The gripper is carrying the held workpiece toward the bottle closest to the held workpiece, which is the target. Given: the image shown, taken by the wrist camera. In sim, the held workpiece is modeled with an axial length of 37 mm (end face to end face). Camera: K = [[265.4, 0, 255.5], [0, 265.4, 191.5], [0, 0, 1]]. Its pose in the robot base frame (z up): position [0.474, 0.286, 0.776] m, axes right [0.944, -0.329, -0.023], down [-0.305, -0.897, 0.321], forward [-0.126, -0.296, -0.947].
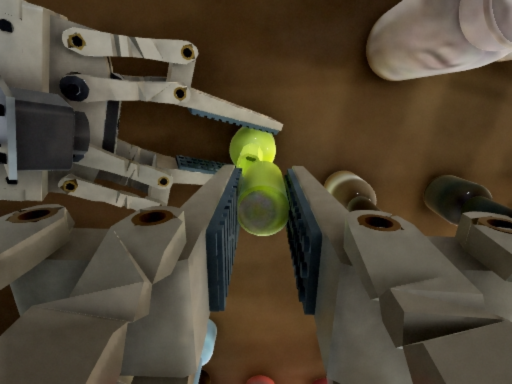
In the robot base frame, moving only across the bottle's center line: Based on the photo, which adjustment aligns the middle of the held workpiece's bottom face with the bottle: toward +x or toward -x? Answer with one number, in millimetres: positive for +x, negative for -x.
-5.7

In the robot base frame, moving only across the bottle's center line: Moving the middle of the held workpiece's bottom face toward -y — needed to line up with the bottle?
No

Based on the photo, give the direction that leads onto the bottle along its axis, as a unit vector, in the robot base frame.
[0.00, 0.00, -1.00]

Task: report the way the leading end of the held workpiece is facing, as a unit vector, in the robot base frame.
[0.02, 0.01, -1.00]

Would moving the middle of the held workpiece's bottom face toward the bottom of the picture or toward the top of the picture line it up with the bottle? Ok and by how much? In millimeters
Up, 2.6 mm
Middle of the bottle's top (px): (249, 166)
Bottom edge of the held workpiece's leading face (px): (263, 196)
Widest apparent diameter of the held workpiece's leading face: 38 px
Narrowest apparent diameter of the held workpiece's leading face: 36 px
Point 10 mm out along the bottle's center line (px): (248, 171)
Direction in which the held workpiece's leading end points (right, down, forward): [0.03, -0.34, 0.94]

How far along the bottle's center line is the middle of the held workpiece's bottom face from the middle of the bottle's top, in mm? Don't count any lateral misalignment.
Hard to tell when looking along the axis: roughly 10 to 24 mm. A look from the side would settle it.
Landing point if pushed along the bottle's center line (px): (263, 171)
